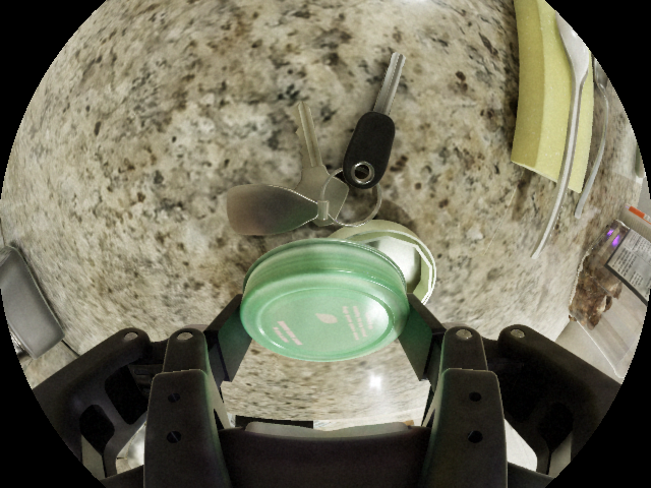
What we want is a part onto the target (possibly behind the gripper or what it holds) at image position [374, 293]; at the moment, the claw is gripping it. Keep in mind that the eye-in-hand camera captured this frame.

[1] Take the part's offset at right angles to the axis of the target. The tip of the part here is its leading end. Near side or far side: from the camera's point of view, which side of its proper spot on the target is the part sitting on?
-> Near side

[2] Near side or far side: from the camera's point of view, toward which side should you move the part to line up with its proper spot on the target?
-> Far side

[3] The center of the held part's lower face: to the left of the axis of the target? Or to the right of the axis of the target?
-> Left

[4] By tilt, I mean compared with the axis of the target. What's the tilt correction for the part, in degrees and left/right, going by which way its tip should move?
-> 3.9° left

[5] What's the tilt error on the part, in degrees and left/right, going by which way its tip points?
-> 3.9° right

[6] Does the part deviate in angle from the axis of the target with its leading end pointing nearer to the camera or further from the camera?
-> Nearer

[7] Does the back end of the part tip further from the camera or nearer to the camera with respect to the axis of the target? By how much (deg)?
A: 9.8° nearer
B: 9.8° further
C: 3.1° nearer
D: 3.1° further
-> B

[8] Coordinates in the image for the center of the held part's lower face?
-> (324, 302)

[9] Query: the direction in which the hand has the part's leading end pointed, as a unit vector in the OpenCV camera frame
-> [-0.01, -0.62, 0.79]

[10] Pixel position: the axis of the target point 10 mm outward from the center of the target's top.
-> (379, 307)

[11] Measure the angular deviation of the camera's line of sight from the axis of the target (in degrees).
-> 42.8

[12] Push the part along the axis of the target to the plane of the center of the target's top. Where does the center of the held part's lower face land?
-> (323, 290)

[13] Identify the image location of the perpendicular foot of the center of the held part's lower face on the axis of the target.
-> (378, 305)

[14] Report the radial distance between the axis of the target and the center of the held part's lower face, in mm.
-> 25.2
